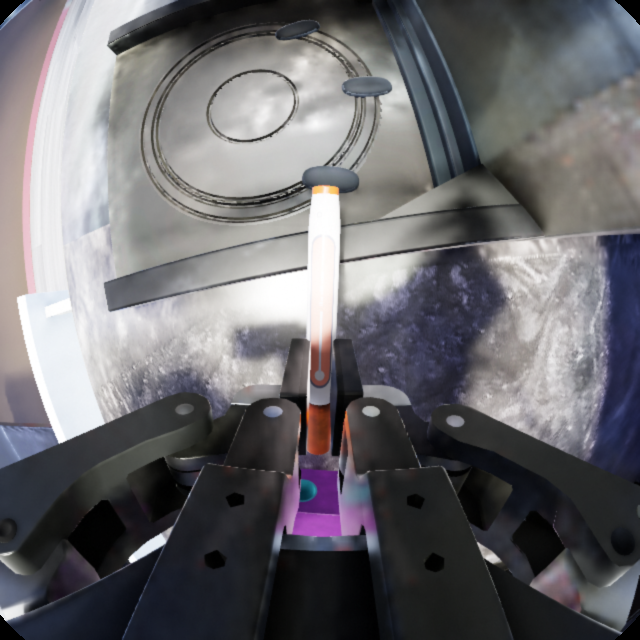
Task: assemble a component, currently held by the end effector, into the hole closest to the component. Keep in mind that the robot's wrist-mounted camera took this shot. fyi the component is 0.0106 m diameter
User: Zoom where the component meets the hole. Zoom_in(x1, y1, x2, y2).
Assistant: zoom_in(230, 350, 420, 540)
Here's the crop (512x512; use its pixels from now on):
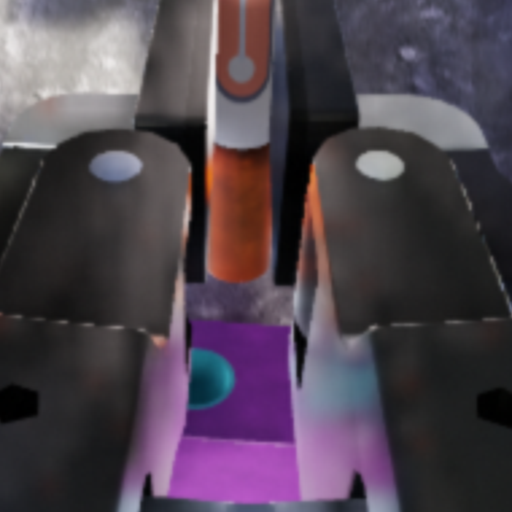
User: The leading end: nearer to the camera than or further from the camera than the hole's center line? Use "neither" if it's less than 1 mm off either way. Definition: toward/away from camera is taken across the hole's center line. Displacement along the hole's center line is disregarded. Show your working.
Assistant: Leading end at [236, 262], hole at [194, 378]
Gap along the axis ≈ 24.8 mm
Pushed straight in, it lands at [236, 361]
Its miss has a component of 16.5 px further from the camera
Scale that way ≈ 4.47 px/mm
Offset = 16.5 / 4.47 = 3.7 mm
=> Further
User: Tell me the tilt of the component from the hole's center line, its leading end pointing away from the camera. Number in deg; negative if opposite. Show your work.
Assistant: If it were straight, the component would be seen about 45° from end-on
It's seen about 50° from end-on
Its rear end leans 50 - 45 = 5° further from the camera, so its leading end points nearer to the camera
=> -5
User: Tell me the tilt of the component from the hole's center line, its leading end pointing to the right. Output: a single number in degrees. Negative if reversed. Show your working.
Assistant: Leading end at [236, 262]
30 mm back along its center line: [242, 91]
If it were straight, that would be at [237, 99]
The difference has a component of 5.0 px to the right
At about 7.55 px/mm, that's 5.0 / 7.55 = 0.7 mm
Its rear end leans asin(0.7 / 30) = 1° that way, so its leading end points to the left
=> -1
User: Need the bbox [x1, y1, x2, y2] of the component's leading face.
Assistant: [203, 241, 270, 283]
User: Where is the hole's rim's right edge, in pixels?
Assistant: [229, 377]
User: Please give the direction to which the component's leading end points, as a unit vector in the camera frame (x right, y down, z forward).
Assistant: [-0.03, 0.96, 0.28]
